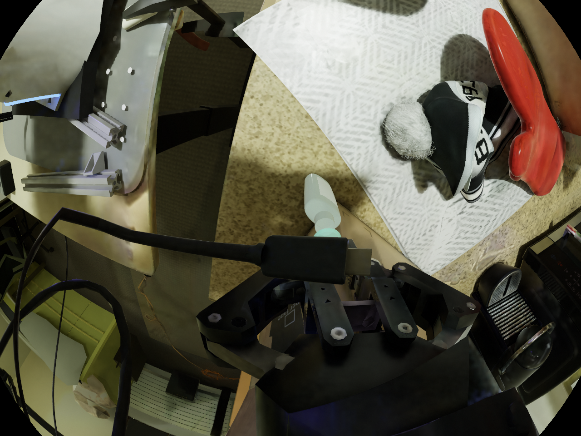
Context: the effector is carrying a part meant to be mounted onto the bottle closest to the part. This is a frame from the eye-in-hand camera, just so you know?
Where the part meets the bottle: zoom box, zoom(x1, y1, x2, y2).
zoom(280, 180, 380, 280)
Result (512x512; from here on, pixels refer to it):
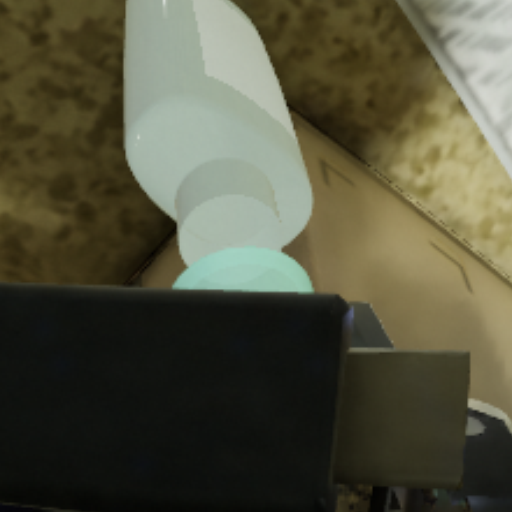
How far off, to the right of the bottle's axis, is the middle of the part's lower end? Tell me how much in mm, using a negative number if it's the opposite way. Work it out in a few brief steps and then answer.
Leading end at (240, 300), bottle at (231, 240)
Gap along the axis ≈ 17.8 mm
Pushed straight on, it lands at (231, 241)
Its miss has a component of 0.1 px to the right
Scale that way ≈ 5.98 px/mm
Offset = 0.1 / 5.98 = 0.0 mm
So: 0.0
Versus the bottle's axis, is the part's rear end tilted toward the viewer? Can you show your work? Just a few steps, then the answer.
Leading end at (240, 300)
10 mm back along its center line: (248, 346)
If it were straight, that would be at (246, 338)
The difference has a component of 8.5 px away from the viewer
At about 5.43 px/mm, that's 8.5 / 5.43 = 1.6 mm
Its rear end leans asin(1.6 / 10) = 9° that way, so its leading end points toward the viewer
So: No
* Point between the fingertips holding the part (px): (244, 363)
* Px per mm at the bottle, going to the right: 6.0
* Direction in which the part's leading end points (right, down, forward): [0.01, -0.61, 0.80]
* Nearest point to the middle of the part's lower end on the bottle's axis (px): (240, 299)
